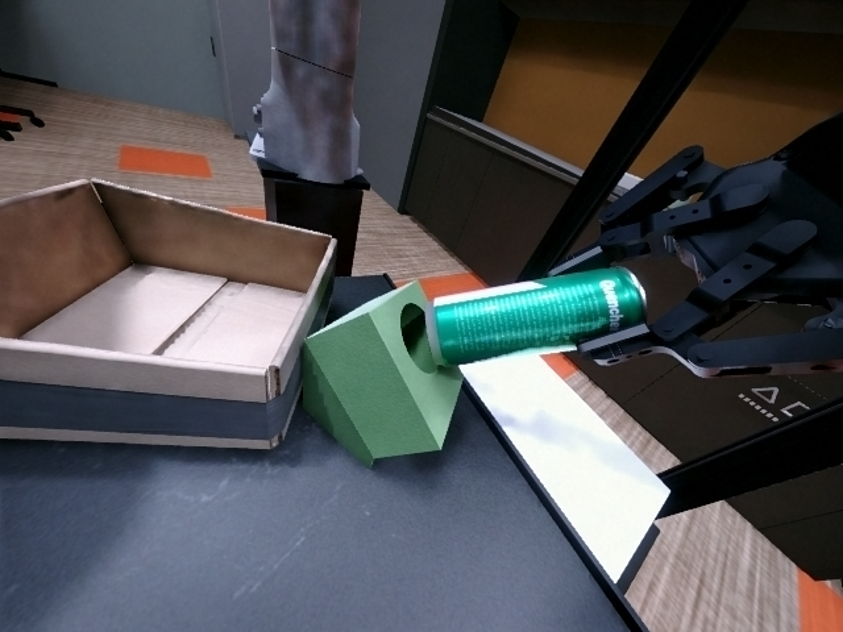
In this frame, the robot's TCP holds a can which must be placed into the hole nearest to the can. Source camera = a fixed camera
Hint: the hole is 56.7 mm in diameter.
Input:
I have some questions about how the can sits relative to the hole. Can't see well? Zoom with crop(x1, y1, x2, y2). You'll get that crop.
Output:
crop(360, 180, 700, 520)
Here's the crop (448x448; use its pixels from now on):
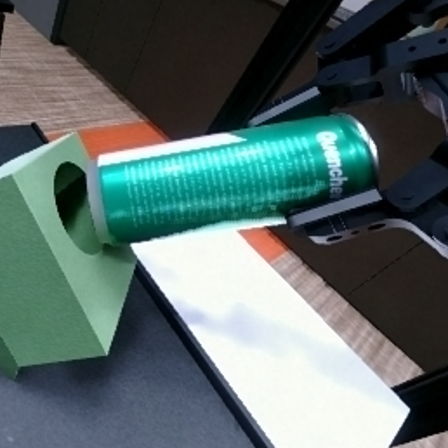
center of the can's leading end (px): (94, 202)
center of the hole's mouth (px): (82, 207)
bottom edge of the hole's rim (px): (98, 253)
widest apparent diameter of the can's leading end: 82 px
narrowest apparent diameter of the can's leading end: 11 px
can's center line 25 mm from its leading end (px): (137, 195)
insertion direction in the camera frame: [-0.85, 0.33, 0.42]
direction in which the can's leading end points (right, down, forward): [-0.97, 0.16, 0.16]
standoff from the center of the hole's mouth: 8.5 mm
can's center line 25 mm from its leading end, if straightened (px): (133, 188)
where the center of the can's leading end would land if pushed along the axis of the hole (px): (81, 206)
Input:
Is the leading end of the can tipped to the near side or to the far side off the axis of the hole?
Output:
near side
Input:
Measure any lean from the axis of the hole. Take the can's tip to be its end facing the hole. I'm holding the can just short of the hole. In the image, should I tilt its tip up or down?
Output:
Down
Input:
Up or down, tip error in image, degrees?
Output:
Up 10°
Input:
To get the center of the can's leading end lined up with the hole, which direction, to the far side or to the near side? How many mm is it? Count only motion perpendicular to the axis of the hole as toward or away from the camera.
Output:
Unclear from this view: probably between 8.0 mm to the near side and 2.0 mm to the far side. I'd look again from closer, or from another side.
